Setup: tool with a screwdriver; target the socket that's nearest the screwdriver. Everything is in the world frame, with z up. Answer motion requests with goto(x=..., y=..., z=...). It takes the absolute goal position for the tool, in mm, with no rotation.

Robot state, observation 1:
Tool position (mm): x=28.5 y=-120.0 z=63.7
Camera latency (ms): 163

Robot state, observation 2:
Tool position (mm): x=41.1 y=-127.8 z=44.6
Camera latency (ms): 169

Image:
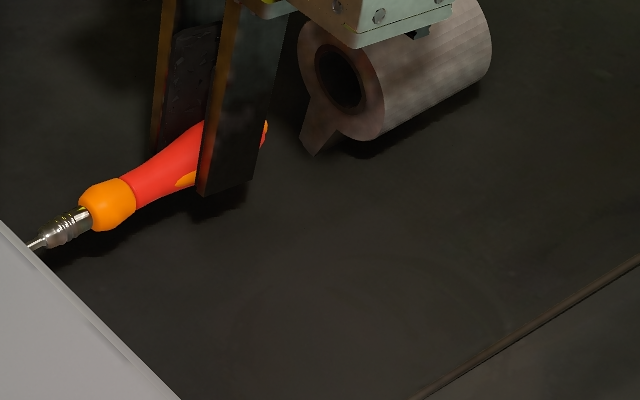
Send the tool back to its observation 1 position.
goto(x=28.5, y=-120.0, z=63.7)
